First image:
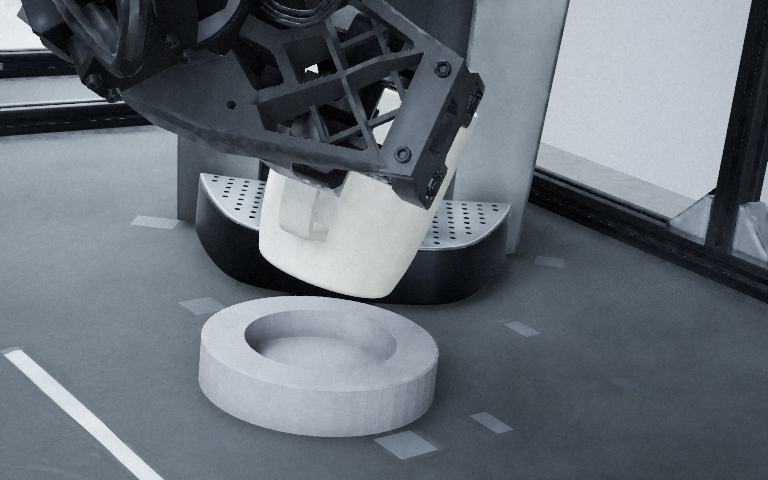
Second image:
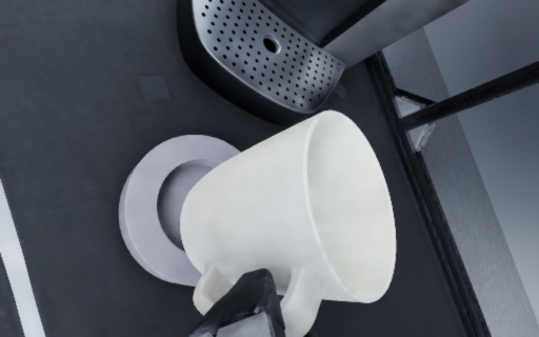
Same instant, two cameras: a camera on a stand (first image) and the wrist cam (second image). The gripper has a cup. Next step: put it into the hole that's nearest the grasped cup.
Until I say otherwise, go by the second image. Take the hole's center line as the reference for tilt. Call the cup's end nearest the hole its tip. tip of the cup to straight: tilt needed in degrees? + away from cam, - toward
+15°
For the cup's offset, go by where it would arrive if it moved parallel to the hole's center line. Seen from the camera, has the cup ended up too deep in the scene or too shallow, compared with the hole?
Too shallow
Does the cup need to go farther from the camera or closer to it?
Farther from the camera, by 12.0 mm.
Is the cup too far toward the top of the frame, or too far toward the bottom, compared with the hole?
Too far toward the bottom
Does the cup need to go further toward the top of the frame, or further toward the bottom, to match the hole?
Further toward the top
